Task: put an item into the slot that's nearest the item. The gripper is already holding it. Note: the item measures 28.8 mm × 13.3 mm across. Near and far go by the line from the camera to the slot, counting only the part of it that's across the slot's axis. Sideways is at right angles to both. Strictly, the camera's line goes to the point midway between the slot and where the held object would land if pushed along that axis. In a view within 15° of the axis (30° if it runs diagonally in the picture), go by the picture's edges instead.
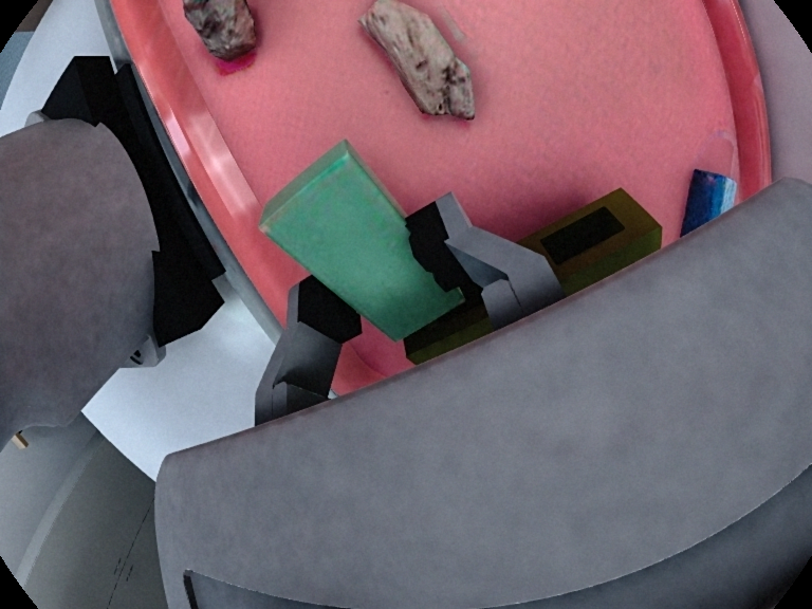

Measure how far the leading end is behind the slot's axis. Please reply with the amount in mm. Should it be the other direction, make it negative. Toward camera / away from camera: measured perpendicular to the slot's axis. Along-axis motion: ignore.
-0.6
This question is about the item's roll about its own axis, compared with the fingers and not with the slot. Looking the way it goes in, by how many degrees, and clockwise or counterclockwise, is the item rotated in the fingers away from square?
It's rotated 7.0° counterclockwise away from square.
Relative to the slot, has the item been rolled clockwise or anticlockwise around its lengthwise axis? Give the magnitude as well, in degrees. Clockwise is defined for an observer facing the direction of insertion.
anticlockwise, 5.5 degrees
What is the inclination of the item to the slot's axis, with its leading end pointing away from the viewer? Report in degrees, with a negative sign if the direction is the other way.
-0.7
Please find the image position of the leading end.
(425, 310)
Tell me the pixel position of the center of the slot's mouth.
(458, 298)
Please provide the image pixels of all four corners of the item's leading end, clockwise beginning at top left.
(388, 317), (454, 276), (467, 301), (395, 344)
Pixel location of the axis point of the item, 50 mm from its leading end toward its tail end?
(331, 212)
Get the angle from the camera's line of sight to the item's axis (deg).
44.5 degrees
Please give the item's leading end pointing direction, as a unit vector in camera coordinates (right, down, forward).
[0.52, 0.52, 0.67]
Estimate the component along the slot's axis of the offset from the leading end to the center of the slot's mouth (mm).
7.5 mm
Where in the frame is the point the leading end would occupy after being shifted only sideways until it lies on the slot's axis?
(449, 287)
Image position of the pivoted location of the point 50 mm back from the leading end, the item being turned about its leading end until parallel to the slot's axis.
(331, 212)
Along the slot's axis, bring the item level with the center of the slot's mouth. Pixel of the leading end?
(435, 320)
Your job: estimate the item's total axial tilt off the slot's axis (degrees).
0.7 degrees
